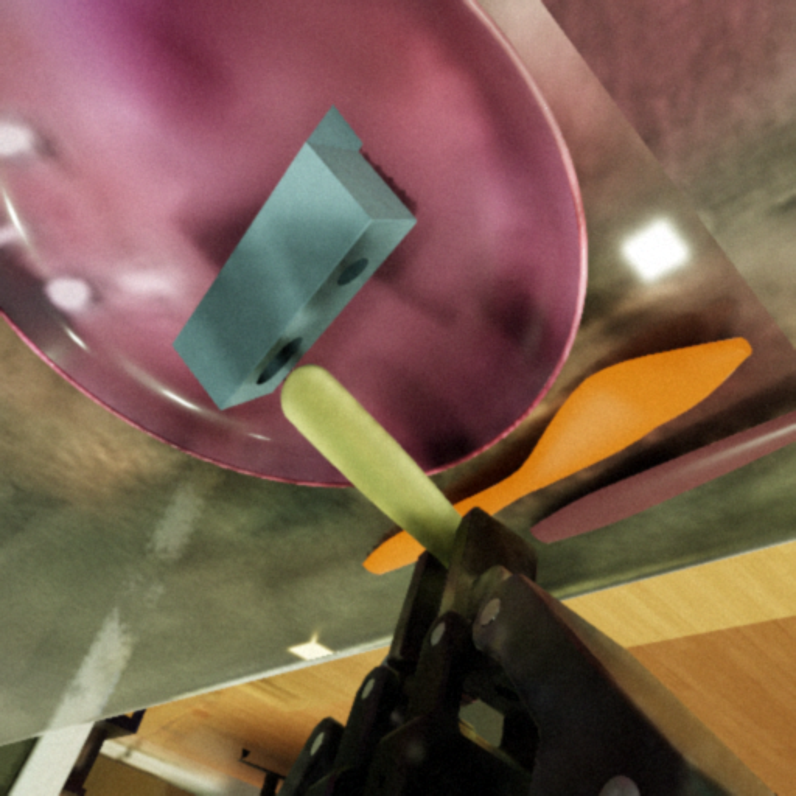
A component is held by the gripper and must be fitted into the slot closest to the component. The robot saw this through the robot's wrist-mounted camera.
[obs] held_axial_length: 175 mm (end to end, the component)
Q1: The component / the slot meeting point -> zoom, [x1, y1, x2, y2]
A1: [160, 300, 540, 680]
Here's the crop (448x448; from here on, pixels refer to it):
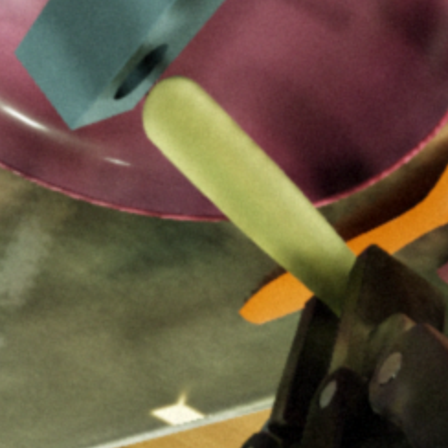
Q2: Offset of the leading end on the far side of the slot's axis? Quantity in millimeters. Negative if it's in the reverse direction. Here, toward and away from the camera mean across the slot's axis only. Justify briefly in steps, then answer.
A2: Leading end at [151, 90], slot at [140, 72]
Gap along the axis ≈ 4.5 mm
Pushed straight in, it lands at [140, 75]
Its miss has a component of 2.6 px away from the camera
Scale that way ≈ 1.29 px/mm
Offset = 2.6 / 1.29 = 2.0 mm
So: 2.0
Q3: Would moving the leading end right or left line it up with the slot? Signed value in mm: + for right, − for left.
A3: 0.5
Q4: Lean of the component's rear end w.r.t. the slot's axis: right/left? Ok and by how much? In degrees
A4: Right, 6 deg
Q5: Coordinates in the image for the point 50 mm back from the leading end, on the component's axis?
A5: [299, 241]
